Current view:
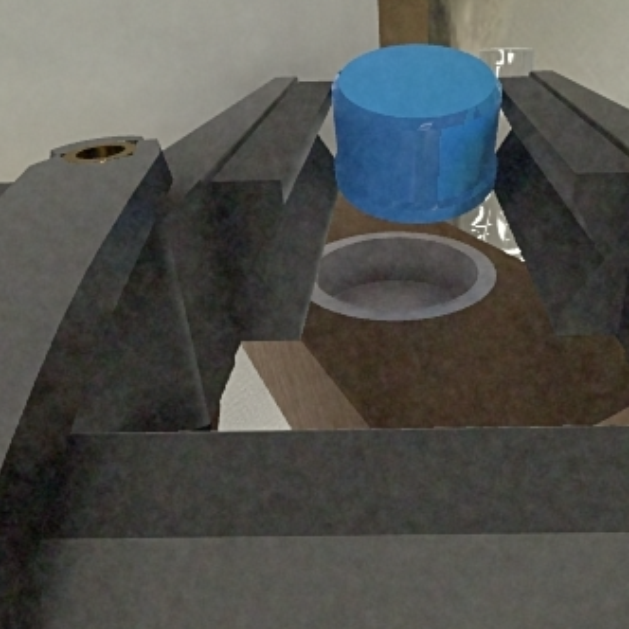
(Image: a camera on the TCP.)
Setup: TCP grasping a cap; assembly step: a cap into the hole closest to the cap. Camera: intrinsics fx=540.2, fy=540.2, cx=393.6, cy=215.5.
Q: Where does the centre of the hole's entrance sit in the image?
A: (395, 268)
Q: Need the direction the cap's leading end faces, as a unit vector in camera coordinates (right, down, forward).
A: [0.02, 0.75, 0.66]
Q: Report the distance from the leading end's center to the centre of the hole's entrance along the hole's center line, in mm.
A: 24.3 mm
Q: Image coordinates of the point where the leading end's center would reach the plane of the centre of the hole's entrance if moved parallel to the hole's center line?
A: (414, 276)
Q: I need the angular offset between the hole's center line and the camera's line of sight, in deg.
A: 64°
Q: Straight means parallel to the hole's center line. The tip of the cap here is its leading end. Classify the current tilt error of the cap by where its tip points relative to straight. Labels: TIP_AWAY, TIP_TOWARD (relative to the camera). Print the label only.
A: TIP_AWAY
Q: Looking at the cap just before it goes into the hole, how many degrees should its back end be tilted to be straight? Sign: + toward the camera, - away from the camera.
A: -21°
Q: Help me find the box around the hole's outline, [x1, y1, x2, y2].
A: [313, 237, 478, 309]
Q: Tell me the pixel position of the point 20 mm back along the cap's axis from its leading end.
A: (416, 81)
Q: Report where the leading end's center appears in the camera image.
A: (415, 170)
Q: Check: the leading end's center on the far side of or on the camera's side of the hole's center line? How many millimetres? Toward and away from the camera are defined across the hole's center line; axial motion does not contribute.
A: Camera's side, 4.1 mm
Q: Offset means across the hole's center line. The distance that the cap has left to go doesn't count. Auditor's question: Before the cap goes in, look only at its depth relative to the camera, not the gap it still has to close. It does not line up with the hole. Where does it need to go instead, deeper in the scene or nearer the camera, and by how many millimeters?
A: Deeper in the scene, 4.1 mm
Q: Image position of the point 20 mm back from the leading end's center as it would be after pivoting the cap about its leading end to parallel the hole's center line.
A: (415, 69)
